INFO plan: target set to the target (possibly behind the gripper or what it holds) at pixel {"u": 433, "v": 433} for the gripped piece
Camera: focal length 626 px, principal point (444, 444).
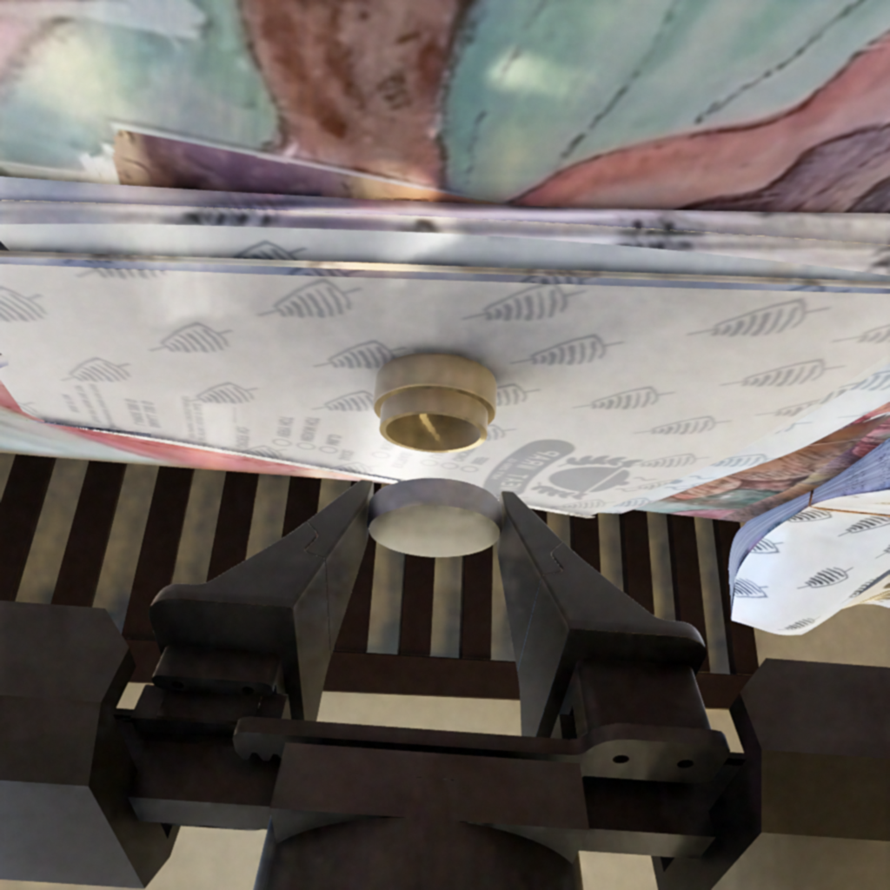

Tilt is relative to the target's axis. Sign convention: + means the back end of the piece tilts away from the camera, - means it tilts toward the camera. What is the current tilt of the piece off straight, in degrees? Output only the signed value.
-9
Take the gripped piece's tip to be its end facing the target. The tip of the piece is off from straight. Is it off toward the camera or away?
away
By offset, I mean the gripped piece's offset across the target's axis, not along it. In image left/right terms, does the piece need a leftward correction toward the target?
Yes
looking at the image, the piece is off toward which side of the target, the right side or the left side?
the right side
